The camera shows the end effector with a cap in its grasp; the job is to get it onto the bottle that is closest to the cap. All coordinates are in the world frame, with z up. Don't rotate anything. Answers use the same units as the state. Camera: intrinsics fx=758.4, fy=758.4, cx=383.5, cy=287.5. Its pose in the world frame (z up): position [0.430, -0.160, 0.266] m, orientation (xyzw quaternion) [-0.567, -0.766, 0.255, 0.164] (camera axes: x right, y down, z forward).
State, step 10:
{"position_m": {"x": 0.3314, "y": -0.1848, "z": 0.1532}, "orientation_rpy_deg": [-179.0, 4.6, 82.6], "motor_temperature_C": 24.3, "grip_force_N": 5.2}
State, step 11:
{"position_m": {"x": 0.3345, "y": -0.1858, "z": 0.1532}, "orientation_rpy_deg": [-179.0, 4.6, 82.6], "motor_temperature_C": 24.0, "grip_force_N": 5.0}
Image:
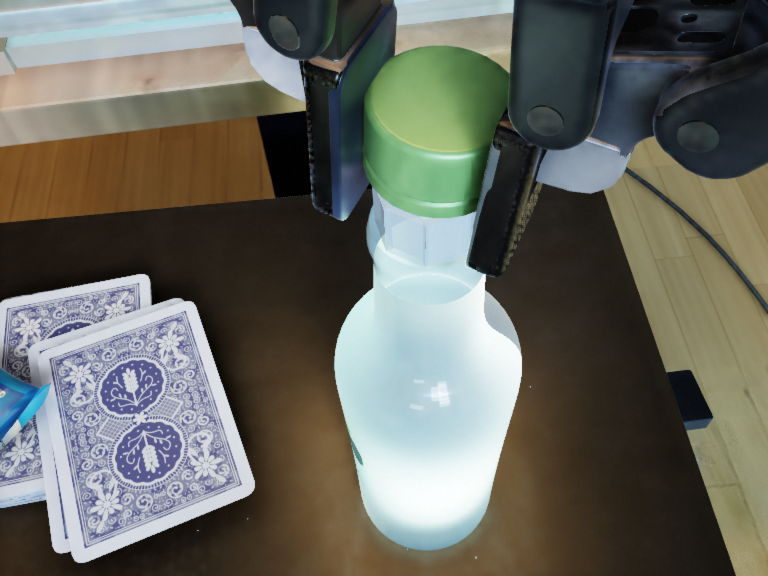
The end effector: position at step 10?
{"x": 0.3314, "y": -0.1848, "z": 0.1532}
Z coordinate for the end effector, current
0.1532
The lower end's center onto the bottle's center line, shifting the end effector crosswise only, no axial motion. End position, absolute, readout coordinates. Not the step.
{"x": 0.3378, "y": -0.1859, "z": 0.1532}
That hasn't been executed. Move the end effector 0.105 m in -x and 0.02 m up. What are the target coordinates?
{"x": 0.2295, "y": -0.1858, "z": 0.1732}
